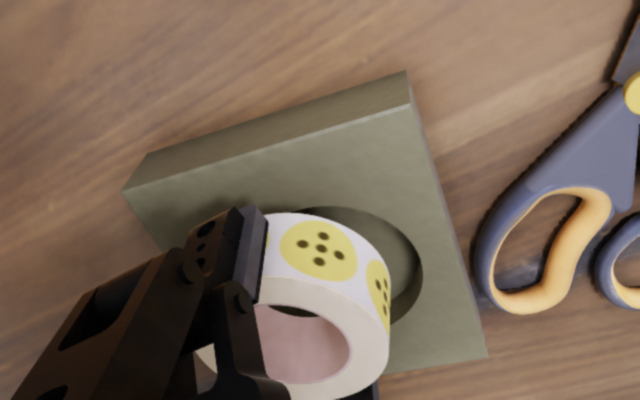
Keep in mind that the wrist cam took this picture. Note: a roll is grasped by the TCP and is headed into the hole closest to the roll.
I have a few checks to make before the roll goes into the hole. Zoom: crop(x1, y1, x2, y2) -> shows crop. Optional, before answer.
crop(190, 20, 570, 400)
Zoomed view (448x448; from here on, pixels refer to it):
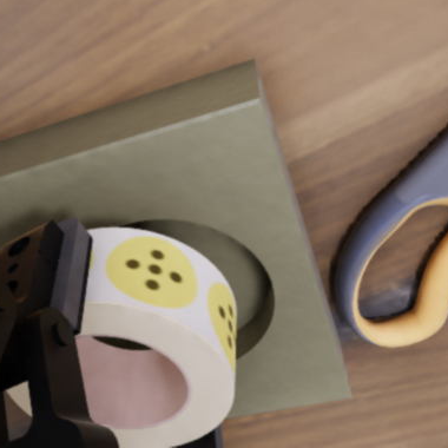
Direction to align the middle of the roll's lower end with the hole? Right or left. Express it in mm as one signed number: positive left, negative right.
-12
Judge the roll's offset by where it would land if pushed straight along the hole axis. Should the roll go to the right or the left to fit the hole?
It should go to the right.
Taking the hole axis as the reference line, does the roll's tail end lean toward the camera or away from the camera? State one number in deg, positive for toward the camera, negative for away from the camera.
-4
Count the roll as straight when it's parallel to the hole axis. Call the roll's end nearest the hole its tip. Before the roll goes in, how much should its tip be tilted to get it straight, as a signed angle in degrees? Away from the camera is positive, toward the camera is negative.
+4°
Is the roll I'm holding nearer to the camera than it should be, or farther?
It's nearer than it should be.
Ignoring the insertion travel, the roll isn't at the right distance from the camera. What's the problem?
It's too close to the camera.
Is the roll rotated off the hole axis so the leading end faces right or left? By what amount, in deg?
Right, 1°
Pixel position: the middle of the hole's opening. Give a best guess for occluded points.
(169, 304)
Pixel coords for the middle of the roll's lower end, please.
(129, 307)
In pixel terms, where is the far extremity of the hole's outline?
(158, 372)
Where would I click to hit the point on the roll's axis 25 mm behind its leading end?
(115, 377)
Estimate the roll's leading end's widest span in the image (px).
213 px
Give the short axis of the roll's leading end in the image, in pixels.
143 px
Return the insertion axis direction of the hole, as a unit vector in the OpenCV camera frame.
[0.09, -0.57, 0.82]
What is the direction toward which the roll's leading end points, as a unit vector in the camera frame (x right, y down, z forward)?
[0.12, -0.62, 0.77]
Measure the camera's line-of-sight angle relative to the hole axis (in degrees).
43°
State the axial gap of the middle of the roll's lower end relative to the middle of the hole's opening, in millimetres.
13 mm
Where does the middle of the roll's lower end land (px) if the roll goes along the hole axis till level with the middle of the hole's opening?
(134, 279)
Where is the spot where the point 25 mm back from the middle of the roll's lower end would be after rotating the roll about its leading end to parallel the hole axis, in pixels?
(118, 373)
